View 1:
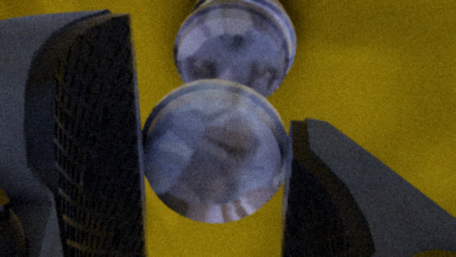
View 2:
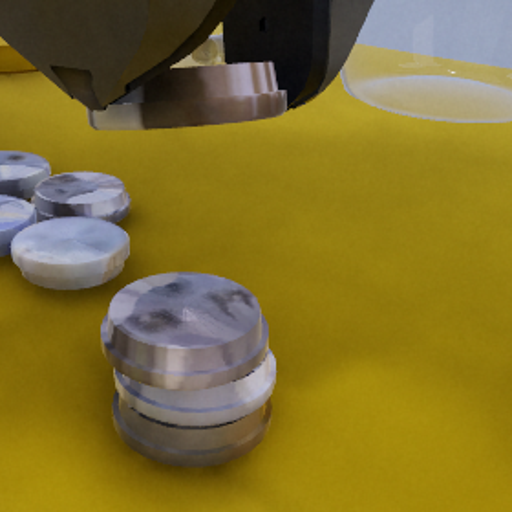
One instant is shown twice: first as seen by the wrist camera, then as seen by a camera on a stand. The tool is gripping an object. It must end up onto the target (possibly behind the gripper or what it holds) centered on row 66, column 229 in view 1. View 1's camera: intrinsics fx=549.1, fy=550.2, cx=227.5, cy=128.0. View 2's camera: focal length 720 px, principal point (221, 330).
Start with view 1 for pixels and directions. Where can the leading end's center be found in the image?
(215, 147)
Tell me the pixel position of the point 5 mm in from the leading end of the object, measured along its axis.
(212, 160)
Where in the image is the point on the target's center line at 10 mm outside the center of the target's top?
(224, 91)
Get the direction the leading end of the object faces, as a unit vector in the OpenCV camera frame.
[0.06, -0.40, 0.92]
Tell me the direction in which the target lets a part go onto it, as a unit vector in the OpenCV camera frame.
[0.10, -0.60, 0.80]
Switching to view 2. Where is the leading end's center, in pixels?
(188, 121)
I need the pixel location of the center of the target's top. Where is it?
(185, 306)
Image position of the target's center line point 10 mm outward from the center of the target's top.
(185, 247)
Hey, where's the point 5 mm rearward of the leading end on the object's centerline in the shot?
(184, 80)
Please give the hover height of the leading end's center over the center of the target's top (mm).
28.1
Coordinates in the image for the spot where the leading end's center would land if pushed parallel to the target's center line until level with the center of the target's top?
(186, 306)
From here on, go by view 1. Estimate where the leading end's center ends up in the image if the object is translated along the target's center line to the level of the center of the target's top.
(230, 66)
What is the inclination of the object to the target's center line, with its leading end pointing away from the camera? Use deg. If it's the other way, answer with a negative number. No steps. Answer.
14
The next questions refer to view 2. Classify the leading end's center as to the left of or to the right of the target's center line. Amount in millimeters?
0.3 mm right
